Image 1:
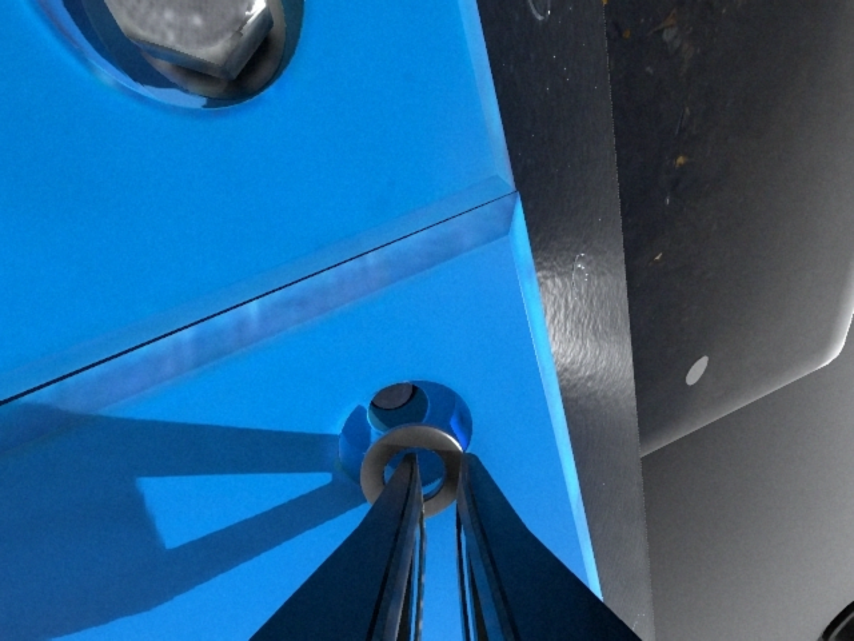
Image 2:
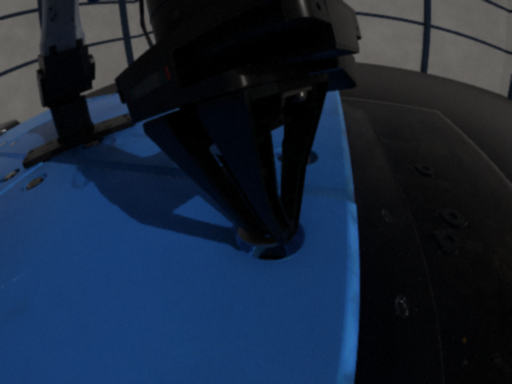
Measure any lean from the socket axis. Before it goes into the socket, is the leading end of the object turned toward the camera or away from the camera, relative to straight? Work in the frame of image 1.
away
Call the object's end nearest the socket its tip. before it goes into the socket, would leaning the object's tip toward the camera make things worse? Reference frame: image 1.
no
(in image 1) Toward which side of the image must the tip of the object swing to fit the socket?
Left
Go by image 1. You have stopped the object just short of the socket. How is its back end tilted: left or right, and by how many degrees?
Left, 6°
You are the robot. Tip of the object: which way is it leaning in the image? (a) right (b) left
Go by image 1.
a
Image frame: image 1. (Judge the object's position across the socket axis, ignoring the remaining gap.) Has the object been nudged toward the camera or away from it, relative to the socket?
Away from it
